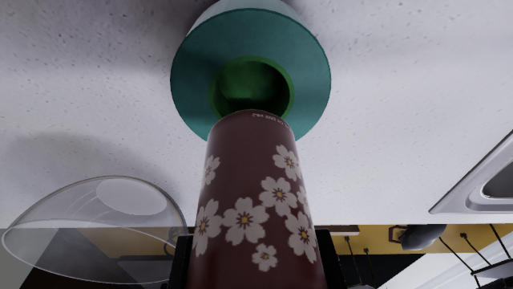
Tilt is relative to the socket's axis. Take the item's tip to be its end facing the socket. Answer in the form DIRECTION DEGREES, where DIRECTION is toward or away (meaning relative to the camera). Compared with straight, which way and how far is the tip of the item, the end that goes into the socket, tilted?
toward 5
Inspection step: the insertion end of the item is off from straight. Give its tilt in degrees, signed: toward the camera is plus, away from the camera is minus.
5°
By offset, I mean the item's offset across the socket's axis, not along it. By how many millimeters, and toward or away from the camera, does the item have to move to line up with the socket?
10.5 mm toward the camera.
